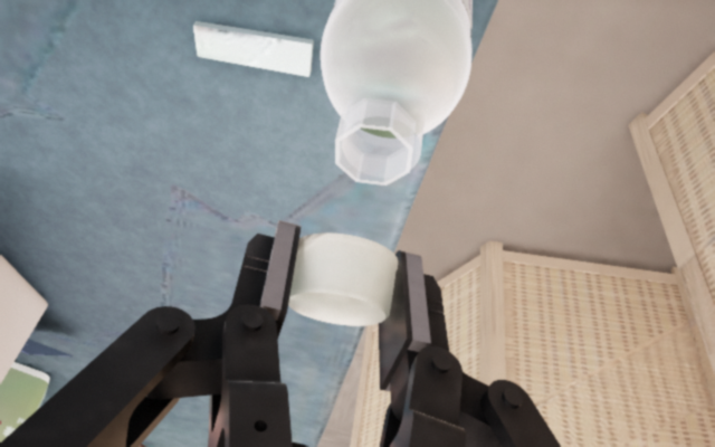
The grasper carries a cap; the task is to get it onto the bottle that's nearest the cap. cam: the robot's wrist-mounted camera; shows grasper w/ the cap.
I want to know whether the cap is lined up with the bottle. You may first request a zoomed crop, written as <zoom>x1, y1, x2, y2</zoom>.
<zoom>190, 90, 500, 400</zoom>
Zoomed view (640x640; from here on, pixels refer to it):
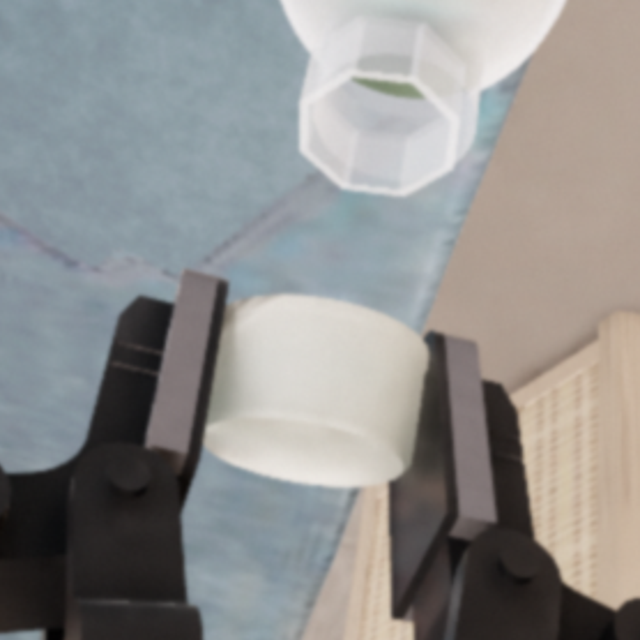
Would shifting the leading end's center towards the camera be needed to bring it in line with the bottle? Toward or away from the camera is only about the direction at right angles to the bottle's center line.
yes
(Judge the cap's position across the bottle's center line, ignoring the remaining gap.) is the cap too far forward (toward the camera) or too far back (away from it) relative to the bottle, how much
too far back, 13.3 mm
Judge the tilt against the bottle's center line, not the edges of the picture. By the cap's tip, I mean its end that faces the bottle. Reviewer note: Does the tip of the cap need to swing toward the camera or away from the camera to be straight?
The tip needs to swing 17° away from the camera.
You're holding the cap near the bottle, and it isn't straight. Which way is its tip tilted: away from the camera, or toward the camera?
toward
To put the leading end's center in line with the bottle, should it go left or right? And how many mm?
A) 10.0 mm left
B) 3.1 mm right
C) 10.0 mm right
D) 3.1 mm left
B
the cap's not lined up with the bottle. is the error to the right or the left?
to the left
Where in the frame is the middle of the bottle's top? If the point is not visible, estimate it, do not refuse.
[378, 135]
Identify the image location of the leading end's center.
[320, 342]
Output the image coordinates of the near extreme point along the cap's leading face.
[327, 298]
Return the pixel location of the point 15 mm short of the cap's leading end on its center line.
[303, 440]
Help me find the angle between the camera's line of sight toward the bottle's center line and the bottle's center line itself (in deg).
41°
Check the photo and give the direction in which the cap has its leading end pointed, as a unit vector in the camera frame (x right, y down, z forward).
[0.15, -0.89, 0.42]
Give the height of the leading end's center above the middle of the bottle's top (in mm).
31.3 mm
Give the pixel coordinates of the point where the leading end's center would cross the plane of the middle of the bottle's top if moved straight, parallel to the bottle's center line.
[347, 193]
